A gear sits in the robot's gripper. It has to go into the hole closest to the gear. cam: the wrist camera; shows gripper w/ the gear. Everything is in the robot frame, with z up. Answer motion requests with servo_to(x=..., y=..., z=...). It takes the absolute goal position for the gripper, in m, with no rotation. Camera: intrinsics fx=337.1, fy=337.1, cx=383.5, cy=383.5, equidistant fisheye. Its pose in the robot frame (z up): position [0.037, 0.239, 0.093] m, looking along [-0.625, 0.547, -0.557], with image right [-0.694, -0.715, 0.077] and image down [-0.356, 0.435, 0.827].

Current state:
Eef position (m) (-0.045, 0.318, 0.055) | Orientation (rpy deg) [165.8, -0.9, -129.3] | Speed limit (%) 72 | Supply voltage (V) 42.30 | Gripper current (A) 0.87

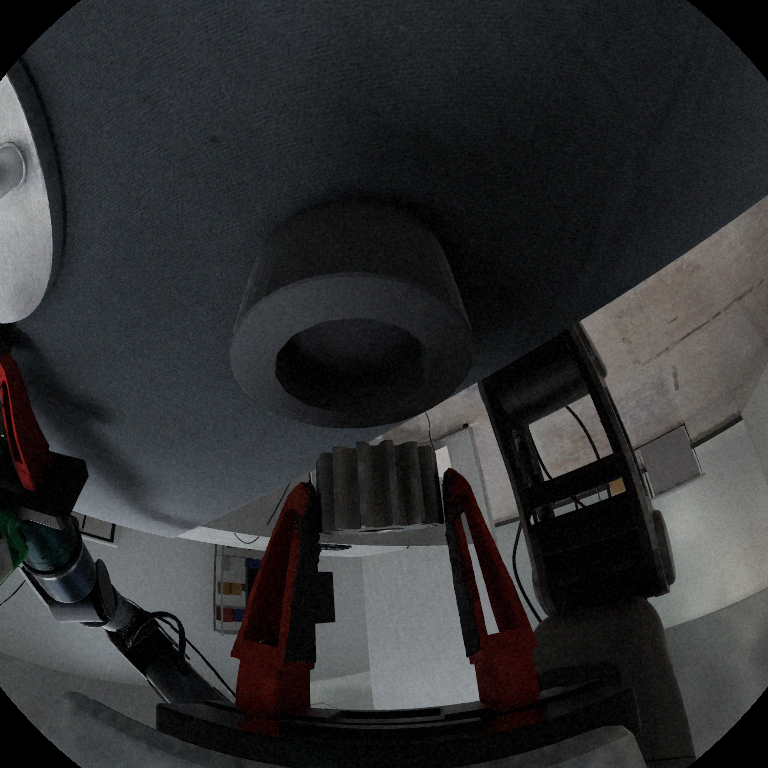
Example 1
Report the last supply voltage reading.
42.30 V

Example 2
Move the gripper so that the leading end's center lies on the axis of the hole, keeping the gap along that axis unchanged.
servo_to(x=-0.015, y=0.296, z=0.055)

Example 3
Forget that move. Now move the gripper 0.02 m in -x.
servo_to(x=-0.065, y=0.318, z=0.055)
